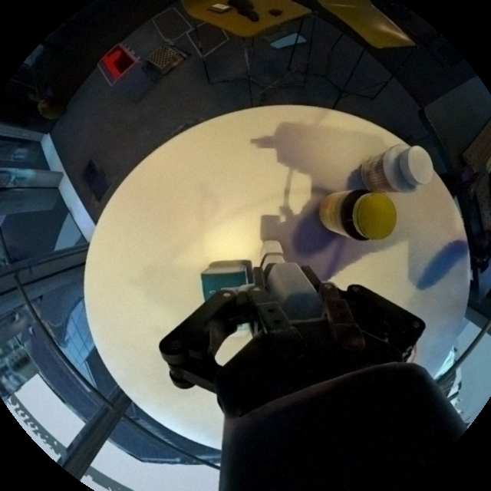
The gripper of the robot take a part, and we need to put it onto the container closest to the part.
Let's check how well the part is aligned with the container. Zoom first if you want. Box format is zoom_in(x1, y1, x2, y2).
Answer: zoom_in(220, 230, 320, 330)
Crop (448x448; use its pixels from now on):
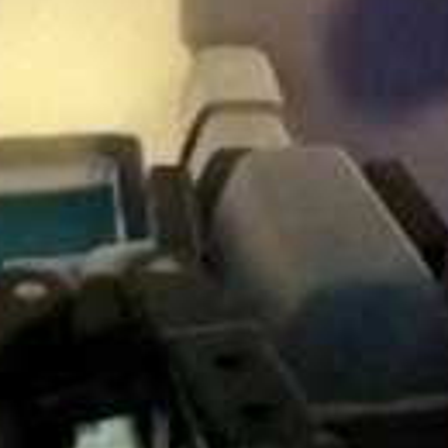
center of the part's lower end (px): (285, 269)
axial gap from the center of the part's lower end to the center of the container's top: 12.5 mm
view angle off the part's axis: 32°
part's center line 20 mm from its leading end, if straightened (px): (297, 322)
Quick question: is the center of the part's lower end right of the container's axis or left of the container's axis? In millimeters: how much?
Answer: 5.8 mm right
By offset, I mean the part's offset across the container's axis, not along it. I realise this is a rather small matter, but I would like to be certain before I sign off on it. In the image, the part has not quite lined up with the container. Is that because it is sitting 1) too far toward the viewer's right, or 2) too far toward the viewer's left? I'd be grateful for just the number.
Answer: 1
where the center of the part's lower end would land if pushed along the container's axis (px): (279, 242)
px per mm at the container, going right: 5.5
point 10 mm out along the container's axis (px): (251, 273)
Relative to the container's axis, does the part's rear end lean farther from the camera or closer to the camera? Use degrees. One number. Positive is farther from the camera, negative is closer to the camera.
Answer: 7
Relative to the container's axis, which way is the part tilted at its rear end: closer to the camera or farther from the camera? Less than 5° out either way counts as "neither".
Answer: farther
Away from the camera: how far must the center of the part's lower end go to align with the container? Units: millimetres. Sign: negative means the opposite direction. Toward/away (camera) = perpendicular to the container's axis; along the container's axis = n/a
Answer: 0.7
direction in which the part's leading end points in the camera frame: [-0.04, -0.28, 0.96]
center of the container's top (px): (249, 251)
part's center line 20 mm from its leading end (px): (313, 333)
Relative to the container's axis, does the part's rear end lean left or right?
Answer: right
